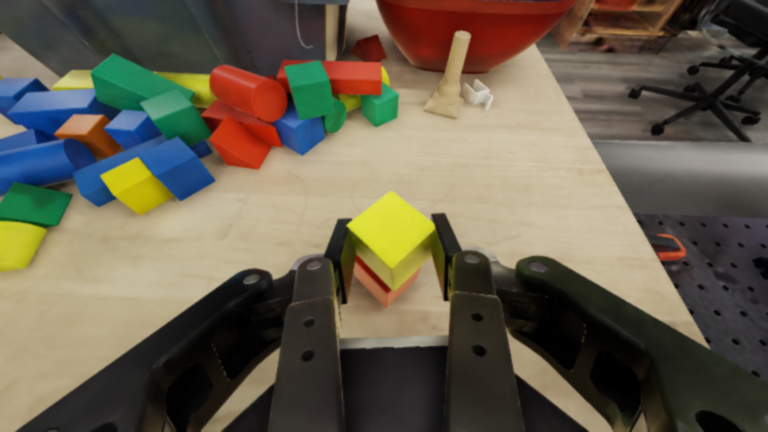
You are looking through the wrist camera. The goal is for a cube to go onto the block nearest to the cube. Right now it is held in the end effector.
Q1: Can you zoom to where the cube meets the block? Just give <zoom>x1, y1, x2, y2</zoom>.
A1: <zoom>320, 200, 470, 350</zoom>
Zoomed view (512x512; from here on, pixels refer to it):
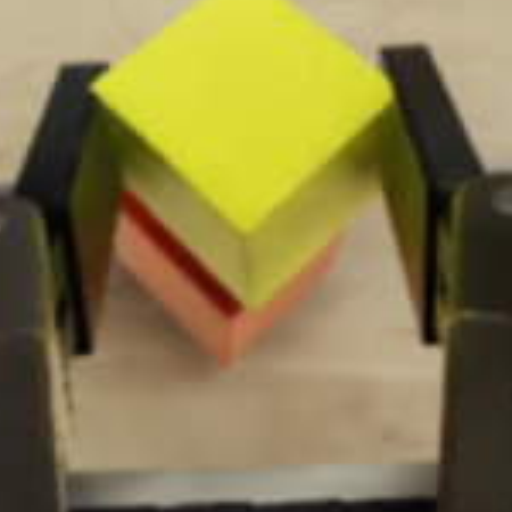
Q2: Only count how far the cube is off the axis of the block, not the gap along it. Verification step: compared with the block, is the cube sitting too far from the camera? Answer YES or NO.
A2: NO
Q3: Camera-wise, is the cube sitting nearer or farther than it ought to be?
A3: nearer
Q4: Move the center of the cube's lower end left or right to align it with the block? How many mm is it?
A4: left, 3.2 mm
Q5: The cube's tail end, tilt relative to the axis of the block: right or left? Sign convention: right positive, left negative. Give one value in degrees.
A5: -5
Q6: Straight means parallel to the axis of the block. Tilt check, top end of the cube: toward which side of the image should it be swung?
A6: Right
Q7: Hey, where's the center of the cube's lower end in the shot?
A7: [251, 185]
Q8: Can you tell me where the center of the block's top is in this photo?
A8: [230, 194]
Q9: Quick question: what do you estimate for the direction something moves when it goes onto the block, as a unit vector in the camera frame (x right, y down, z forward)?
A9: [-0.02, 0.56, 0.83]
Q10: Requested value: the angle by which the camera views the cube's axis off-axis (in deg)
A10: 26 degrees
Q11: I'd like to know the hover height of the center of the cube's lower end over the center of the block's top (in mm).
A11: 8.1 mm
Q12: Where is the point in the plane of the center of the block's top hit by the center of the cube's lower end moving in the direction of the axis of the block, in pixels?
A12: [248, 207]
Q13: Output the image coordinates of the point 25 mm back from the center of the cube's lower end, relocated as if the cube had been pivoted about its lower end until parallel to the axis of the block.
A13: [260, 103]
